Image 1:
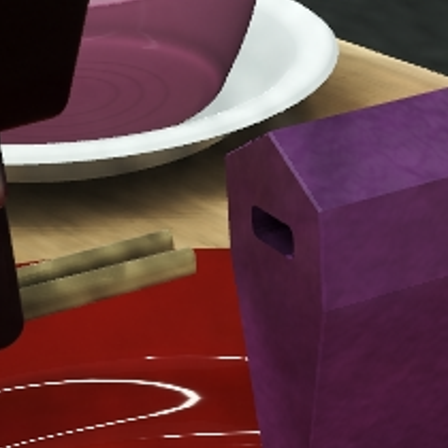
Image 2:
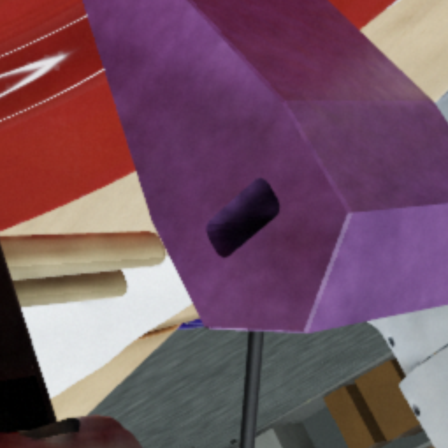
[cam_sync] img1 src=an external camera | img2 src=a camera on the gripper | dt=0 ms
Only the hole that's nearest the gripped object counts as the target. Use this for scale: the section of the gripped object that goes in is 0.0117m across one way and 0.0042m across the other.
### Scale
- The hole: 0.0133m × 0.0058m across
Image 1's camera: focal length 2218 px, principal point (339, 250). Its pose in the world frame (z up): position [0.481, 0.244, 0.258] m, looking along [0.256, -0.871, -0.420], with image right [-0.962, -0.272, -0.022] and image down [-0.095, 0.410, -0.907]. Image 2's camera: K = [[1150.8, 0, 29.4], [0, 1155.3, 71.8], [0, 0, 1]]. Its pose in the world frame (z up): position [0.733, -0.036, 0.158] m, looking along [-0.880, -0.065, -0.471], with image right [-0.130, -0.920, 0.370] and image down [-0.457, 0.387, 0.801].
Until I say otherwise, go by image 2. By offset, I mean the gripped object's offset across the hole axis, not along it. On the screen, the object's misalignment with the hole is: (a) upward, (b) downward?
(b) downward
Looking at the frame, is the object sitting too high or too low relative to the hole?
Too low
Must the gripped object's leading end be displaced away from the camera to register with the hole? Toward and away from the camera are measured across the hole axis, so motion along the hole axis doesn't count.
No
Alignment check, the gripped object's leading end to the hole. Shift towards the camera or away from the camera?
Towards
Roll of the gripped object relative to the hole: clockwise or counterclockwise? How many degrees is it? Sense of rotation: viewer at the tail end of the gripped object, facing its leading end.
0 degrees
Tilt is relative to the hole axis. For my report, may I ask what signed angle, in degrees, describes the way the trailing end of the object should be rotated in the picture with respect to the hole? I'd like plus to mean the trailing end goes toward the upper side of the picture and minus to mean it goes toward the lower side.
-2°
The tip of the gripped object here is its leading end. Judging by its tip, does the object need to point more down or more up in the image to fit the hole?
up
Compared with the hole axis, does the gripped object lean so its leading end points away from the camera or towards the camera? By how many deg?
Away, 2 degrees
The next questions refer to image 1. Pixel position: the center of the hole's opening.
(272, 231)
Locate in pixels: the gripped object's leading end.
(180, 251)
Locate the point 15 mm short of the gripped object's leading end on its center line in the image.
(92, 275)
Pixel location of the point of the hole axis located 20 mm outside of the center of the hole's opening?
(162, 261)
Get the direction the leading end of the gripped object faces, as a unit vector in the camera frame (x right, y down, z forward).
[0.87, -0.24, 0.43]
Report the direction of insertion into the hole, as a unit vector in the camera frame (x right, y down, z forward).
[0.85, -0.24, 0.47]
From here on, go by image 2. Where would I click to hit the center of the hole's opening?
(241, 218)
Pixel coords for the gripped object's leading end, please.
(135, 264)
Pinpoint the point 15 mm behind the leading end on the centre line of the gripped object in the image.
(46, 270)
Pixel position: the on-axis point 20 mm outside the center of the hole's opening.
(136, 228)
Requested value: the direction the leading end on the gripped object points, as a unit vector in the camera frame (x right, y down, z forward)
[0.75, 0.06, 0.65]
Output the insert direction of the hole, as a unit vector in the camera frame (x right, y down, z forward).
[0.77, 0.02, 0.64]
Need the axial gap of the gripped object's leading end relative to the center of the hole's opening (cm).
1.9 cm
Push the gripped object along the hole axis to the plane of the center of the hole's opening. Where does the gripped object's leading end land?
(233, 252)
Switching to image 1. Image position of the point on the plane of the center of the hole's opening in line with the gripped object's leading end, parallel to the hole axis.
(284, 223)
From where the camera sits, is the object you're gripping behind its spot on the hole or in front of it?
In front
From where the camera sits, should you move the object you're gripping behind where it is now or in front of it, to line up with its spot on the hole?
Behind
